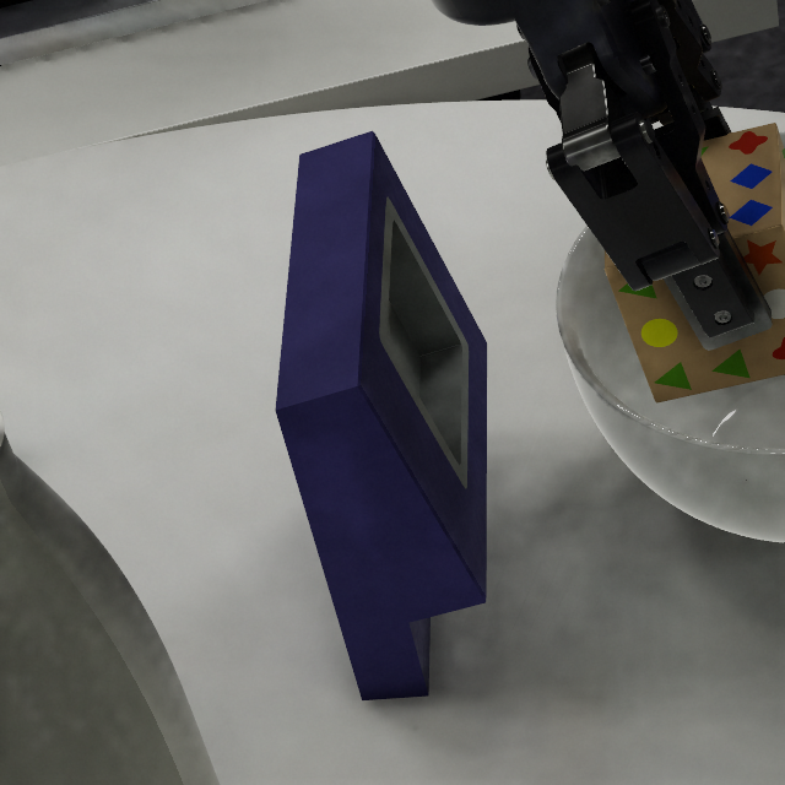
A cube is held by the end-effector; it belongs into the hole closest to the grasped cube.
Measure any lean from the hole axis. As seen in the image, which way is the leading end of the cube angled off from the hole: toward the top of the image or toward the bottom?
top
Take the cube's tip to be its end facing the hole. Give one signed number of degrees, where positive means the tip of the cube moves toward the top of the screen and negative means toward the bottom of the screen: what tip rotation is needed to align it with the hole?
-3
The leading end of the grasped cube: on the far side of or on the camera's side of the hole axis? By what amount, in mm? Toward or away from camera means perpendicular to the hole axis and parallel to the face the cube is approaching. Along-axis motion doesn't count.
0 mm
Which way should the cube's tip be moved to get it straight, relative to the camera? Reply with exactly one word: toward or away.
away
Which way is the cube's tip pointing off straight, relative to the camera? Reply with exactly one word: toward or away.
toward
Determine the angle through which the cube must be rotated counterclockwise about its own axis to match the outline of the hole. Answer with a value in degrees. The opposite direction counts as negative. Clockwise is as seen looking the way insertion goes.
4
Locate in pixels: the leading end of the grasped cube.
(627, 284)
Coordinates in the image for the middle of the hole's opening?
(426, 342)
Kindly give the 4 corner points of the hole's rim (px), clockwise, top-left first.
(392, 216), (462, 344), (460, 468), (386, 340)
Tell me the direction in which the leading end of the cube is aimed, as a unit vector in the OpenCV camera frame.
[-0.94, 0.22, 0.26]
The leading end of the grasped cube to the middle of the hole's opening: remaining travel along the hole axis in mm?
66 mm
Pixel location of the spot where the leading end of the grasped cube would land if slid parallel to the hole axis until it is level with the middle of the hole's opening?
(426, 343)
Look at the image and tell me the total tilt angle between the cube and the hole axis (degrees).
3°
